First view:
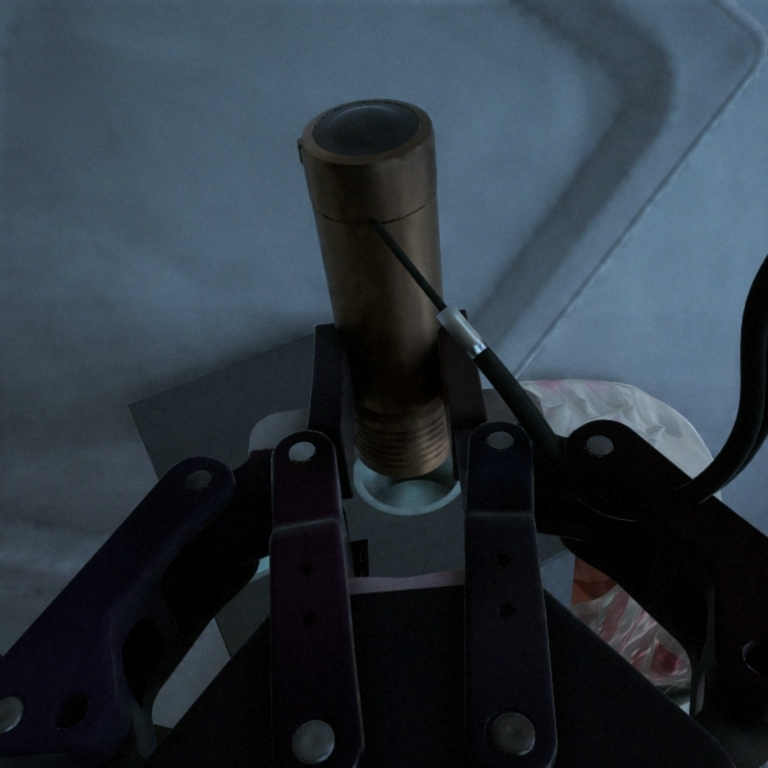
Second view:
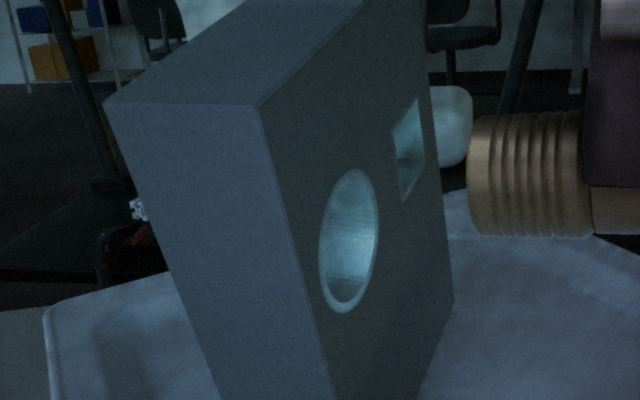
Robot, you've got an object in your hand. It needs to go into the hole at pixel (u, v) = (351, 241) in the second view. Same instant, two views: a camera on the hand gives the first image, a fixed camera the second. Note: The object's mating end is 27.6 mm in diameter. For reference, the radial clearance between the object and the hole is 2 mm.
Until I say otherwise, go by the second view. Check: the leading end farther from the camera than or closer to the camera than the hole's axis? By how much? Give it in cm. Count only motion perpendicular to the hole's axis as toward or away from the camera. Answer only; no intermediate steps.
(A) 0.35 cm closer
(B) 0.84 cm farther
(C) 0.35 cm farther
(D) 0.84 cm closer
A
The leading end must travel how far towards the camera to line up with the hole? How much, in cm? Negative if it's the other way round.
-0.35
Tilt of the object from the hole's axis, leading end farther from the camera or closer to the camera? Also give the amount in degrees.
Farther, 1°
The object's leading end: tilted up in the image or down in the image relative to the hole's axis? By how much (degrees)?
Down, 5°
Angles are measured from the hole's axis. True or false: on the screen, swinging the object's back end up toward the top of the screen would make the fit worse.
True
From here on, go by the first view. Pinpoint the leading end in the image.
(404, 438)
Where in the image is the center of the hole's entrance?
(410, 469)
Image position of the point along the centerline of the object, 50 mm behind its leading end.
(386, 296)
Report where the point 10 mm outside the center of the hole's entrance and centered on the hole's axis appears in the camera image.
(407, 447)
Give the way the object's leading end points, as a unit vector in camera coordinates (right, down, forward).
[0.10, 0.69, 0.72]
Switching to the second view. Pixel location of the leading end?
(481, 176)
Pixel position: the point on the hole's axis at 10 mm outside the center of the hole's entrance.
(387, 245)
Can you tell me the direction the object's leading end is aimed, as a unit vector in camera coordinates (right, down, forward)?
[-0.89, 0.01, 0.46]
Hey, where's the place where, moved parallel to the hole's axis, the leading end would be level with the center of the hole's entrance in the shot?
(352, 168)
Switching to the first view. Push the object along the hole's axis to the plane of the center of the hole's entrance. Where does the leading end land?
(414, 515)
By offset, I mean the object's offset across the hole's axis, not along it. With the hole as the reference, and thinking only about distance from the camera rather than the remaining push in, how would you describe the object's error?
Closer to the camera than the target
